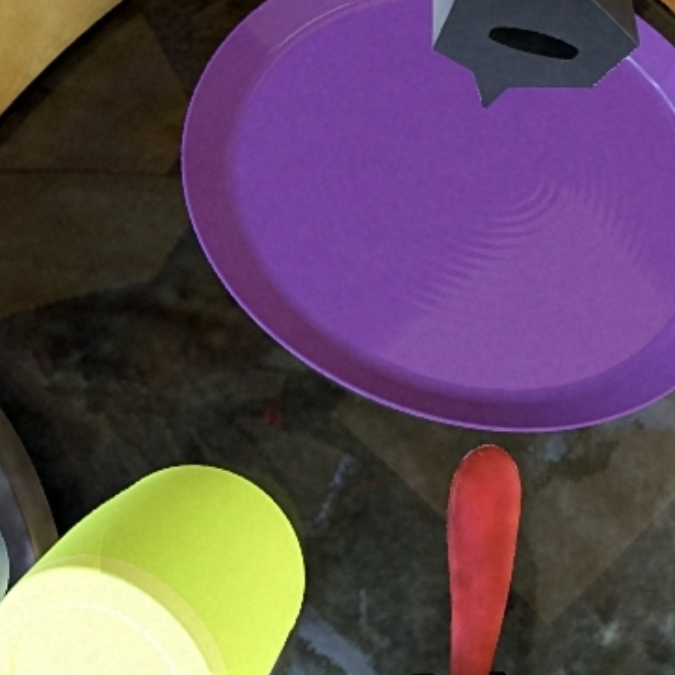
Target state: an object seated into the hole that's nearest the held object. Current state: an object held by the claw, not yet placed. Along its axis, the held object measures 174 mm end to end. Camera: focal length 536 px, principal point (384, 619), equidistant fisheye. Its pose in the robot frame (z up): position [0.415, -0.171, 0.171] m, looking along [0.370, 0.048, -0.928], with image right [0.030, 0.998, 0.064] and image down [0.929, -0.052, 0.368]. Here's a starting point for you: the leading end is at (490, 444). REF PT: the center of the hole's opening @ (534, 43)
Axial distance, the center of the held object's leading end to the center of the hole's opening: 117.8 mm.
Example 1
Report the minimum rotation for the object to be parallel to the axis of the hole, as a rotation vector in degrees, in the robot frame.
[-1, -11, -1]
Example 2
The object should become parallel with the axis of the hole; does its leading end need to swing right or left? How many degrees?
2° left
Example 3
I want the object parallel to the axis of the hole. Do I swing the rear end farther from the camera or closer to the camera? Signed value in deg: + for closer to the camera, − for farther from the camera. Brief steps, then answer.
Leading end at (490, 444)
50 mm back along its center line: (470, 621)
If it were straight, that would be at (474, 637)
The difference has a component of 12.9 px farther from the camera
At about 1.38 px/mm, that's 12.9 / 1.38 = 9.3 mm
Its rear end leans asin(9.3 / 50) = 11° that way, so its leading end points closer to the camera
=> 11
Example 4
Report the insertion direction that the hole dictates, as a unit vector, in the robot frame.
[-1.00, 0.06, 0.00]
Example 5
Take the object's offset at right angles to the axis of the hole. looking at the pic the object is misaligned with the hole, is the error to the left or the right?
to the left
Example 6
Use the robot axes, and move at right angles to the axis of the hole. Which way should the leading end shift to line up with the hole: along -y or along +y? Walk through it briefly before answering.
Move right ≈ 10.0 mm, along [0.06, 0.95, 0.29]
Move farther from the camera ≈ 0.5 mm, along [0.02, 0.29, -0.96]
y: 10.0 × 0.95 + 0.5 × 0.29 = 9.6 mm
=> +y
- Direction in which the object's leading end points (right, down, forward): [0.02, -0.84, -0.54]
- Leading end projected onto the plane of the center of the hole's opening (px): (496, 40)
